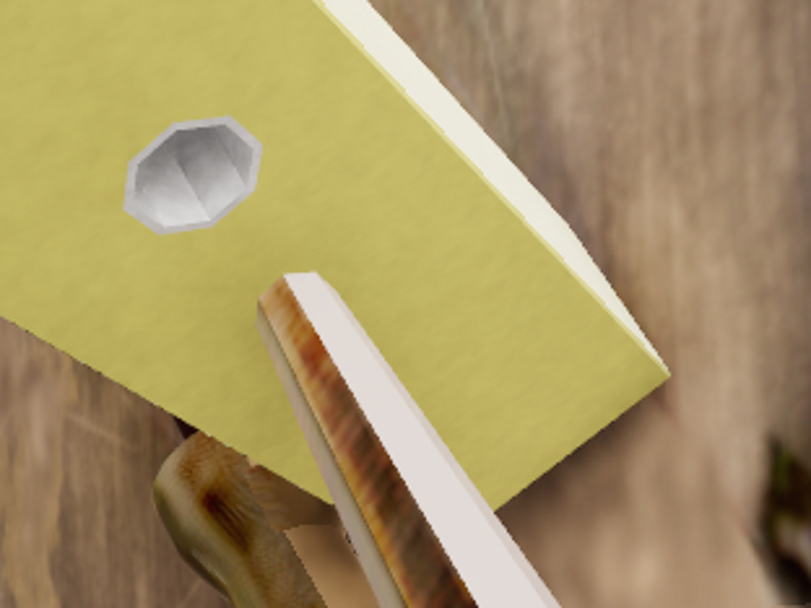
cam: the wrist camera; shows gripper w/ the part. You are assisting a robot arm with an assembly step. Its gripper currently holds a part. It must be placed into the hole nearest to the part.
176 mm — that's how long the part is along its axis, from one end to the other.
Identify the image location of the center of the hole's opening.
[193, 176]
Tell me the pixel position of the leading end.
[295, 308]
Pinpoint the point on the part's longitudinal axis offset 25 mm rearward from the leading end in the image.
[430, 544]
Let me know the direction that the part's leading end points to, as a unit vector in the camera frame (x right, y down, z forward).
[-0.39, -0.69, 0.61]
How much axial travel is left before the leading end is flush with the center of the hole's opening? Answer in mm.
17.2 mm
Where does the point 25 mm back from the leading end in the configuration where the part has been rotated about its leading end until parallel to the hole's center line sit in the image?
[458, 591]
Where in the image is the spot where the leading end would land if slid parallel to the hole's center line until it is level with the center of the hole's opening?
[199, 140]
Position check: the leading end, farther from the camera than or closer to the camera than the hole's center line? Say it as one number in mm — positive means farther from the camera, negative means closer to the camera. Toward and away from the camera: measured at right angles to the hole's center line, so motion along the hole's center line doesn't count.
-2.9
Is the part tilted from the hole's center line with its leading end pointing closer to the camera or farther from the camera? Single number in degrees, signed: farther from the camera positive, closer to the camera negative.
13
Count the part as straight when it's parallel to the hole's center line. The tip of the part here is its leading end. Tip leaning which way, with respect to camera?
Away from the camera.
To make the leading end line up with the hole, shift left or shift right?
left
